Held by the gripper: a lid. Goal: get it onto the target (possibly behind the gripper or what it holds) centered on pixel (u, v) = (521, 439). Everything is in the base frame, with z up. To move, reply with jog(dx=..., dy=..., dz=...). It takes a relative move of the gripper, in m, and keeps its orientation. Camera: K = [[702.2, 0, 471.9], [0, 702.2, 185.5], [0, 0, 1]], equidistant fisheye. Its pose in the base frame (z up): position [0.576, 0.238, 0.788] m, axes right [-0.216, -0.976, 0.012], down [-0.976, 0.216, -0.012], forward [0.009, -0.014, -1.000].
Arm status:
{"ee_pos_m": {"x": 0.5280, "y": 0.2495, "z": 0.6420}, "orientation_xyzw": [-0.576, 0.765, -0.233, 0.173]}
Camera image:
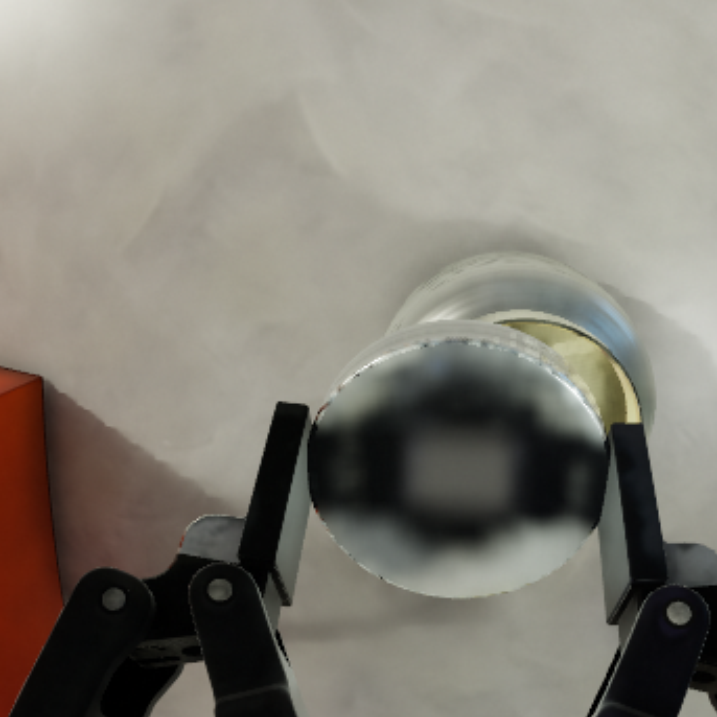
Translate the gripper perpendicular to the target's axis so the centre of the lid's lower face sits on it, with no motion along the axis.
jog(dx=-0.0038, dy=-0.0141, dz=0.0000)
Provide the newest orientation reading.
[-0.576, 0.765, -0.233, 0.173]
